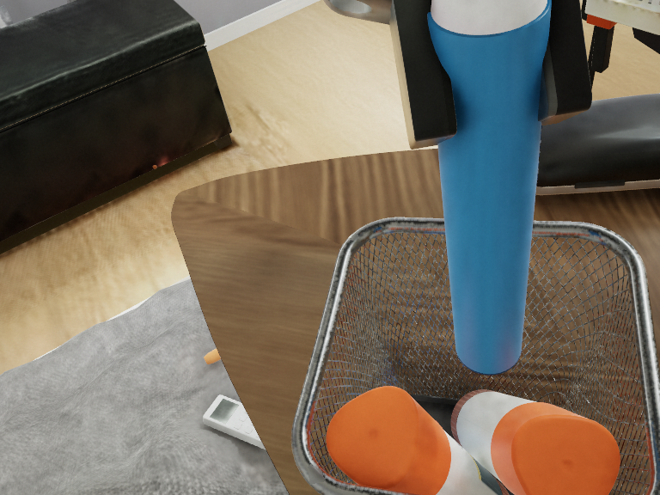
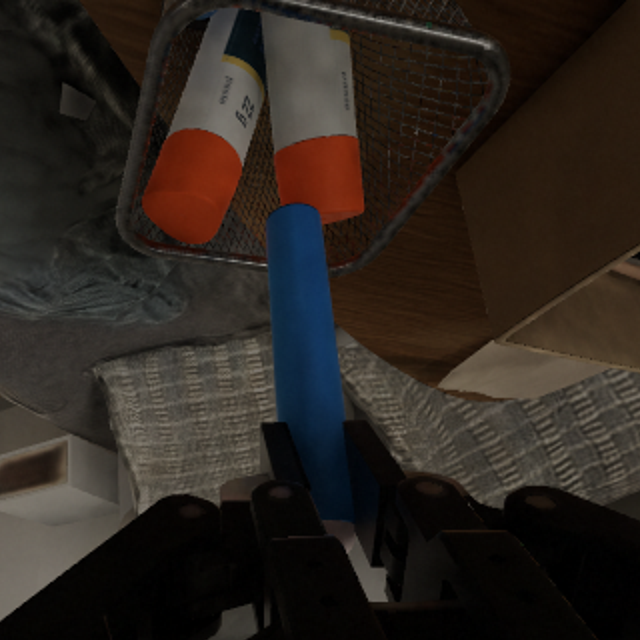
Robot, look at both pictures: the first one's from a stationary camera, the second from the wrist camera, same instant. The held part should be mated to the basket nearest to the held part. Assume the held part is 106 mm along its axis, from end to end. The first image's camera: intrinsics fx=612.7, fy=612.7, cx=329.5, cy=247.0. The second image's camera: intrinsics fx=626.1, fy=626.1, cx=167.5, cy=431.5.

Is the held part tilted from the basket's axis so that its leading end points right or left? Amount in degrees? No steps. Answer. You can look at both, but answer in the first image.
right, 1 degree
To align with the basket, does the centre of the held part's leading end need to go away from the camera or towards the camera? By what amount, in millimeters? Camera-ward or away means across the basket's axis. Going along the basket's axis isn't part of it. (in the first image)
away, 8.0 mm
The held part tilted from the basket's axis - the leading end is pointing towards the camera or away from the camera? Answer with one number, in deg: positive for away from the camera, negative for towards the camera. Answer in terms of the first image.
-1
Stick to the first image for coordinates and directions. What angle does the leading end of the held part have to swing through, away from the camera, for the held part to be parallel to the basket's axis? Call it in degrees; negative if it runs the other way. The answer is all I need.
1
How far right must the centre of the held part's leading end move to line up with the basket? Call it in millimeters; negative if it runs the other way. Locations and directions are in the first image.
-3.6
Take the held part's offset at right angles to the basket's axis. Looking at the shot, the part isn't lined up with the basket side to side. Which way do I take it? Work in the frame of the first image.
Left
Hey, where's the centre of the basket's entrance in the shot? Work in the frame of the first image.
(474, 343)
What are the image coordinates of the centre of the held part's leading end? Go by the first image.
(488, 346)
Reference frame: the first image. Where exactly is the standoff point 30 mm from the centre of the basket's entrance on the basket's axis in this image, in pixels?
(475, 282)
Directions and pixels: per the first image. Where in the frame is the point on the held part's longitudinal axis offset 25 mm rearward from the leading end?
(487, 291)
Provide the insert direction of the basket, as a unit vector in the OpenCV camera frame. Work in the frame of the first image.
[0.17, 0.64, 0.75]
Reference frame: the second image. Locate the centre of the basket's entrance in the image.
(287, 172)
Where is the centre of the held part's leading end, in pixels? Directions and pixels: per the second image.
(292, 222)
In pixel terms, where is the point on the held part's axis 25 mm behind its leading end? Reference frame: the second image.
(298, 289)
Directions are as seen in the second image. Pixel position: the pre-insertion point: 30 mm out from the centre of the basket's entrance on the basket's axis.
(295, 252)
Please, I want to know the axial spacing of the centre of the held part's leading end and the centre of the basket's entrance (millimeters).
12.1 mm
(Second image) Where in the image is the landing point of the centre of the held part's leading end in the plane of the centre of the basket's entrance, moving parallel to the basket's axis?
(289, 192)
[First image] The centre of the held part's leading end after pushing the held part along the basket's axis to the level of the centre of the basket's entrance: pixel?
(487, 368)
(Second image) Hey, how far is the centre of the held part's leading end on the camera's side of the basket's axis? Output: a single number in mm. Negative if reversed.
-8.8
